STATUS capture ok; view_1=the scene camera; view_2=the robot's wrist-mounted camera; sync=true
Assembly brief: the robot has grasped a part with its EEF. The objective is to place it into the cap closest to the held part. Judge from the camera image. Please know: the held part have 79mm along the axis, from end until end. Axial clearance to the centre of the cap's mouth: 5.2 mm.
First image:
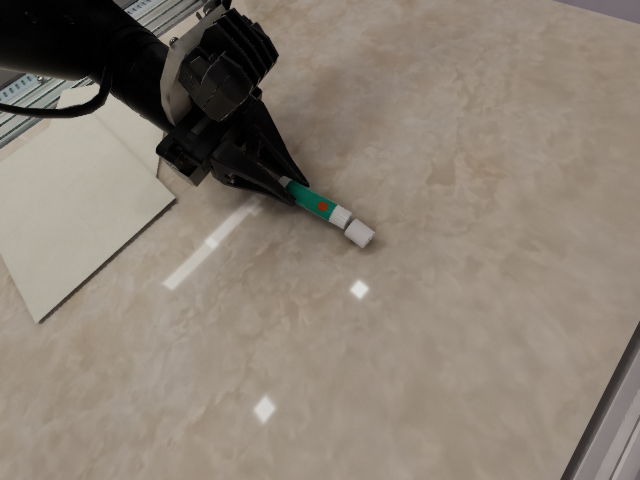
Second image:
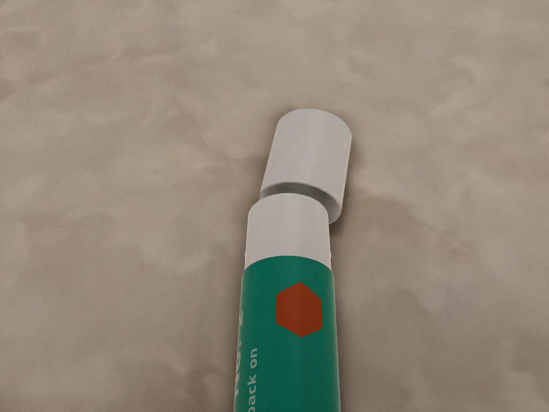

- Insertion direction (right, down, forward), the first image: [0.74, 0.61, -0.27]
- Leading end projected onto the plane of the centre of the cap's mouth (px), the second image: (292, 197)

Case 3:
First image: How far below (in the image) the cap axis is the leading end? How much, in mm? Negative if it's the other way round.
-2.7

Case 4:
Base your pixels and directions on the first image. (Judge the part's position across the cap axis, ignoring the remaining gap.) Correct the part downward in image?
Yes
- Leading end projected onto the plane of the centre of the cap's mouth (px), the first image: (352, 224)
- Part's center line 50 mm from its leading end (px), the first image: (304, 197)
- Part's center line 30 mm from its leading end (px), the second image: (287, 344)
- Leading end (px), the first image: (347, 221)
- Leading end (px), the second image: (288, 216)

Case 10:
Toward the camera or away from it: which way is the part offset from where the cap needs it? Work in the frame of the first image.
Toward
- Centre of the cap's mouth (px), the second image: (299, 205)

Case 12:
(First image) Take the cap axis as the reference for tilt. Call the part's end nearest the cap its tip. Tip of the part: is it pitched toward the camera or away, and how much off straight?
Away, 8°

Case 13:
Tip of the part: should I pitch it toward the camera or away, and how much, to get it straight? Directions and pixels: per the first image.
Toward, 8°

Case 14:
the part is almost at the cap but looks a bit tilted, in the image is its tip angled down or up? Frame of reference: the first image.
its tip is angled up.

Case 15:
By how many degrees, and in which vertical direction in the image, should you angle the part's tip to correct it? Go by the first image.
8° down
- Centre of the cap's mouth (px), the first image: (350, 226)

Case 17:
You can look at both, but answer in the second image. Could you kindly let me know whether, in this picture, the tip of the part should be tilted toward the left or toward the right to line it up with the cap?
The tip should be tilted toward the right.
